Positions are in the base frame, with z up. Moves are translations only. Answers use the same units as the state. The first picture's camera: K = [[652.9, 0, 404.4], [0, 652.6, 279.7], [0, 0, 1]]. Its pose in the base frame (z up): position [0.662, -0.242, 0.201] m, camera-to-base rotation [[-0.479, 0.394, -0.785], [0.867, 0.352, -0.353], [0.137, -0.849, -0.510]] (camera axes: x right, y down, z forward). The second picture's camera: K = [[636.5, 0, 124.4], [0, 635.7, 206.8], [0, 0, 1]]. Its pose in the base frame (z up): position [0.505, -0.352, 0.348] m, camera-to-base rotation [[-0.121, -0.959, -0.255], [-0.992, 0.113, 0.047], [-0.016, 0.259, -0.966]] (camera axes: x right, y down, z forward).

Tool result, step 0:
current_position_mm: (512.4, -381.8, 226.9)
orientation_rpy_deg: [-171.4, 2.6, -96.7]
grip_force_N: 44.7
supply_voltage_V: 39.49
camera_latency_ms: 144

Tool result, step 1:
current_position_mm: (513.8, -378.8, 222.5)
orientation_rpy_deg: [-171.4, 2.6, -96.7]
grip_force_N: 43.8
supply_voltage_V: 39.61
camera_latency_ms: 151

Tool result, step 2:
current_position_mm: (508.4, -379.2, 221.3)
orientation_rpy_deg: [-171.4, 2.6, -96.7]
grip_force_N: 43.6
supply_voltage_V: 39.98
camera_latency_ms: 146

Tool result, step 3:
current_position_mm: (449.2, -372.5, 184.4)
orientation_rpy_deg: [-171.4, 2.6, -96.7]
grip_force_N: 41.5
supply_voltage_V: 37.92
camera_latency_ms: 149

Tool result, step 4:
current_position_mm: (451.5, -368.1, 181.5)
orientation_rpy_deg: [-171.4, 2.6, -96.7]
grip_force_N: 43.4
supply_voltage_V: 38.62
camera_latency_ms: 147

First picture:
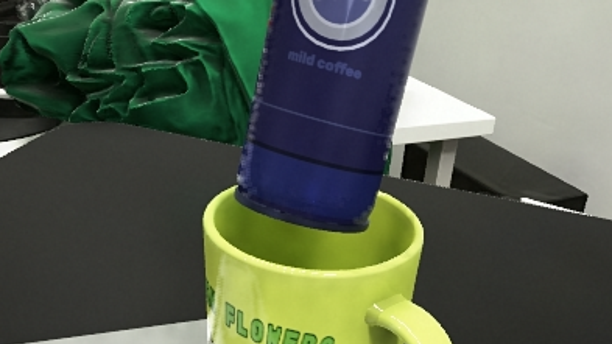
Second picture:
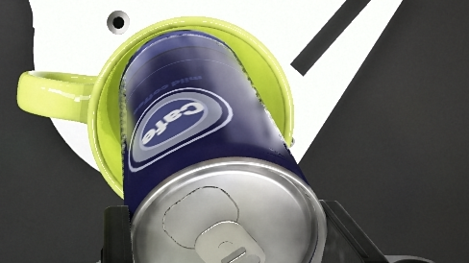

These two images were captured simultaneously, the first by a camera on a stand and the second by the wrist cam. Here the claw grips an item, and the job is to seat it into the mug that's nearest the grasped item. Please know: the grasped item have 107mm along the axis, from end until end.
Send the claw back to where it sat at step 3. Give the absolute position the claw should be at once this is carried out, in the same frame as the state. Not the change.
(449.2, -372.5, 184.4)
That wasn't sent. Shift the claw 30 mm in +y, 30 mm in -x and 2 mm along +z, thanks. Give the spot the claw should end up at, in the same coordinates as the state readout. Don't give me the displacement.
(421.5, -338.1, 183.5)
